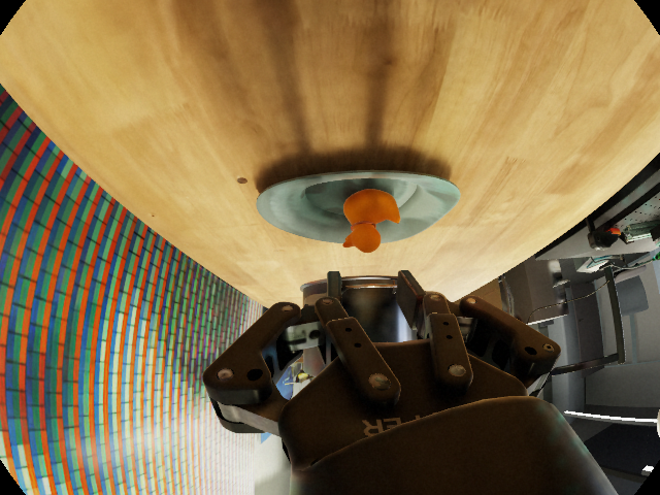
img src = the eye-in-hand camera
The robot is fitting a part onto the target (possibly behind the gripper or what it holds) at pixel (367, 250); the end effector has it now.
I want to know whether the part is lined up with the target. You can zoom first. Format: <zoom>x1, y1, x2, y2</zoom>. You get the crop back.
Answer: <zoom>240, 190, 420, 370</zoom>
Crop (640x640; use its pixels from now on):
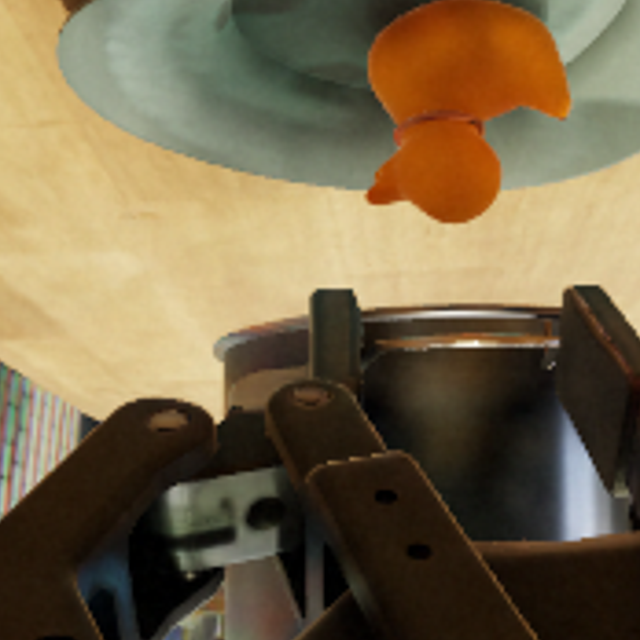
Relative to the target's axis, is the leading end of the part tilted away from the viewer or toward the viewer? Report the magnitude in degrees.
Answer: Toward, 4°
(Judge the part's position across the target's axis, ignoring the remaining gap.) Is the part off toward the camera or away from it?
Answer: away
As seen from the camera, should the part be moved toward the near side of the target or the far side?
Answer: near
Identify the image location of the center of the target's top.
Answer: (455, 216)
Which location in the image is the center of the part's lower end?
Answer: (421, 345)
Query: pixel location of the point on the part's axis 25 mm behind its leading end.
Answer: (425, 453)
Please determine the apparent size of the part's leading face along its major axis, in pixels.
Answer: 417 px
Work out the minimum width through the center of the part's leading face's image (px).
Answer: 72 px
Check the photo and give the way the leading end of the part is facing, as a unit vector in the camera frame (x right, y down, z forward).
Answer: [-0.02, -0.95, 0.31]
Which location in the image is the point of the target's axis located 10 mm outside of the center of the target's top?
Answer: (458, 256)
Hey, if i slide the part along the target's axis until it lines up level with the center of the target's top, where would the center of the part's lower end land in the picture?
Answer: (414, 232)
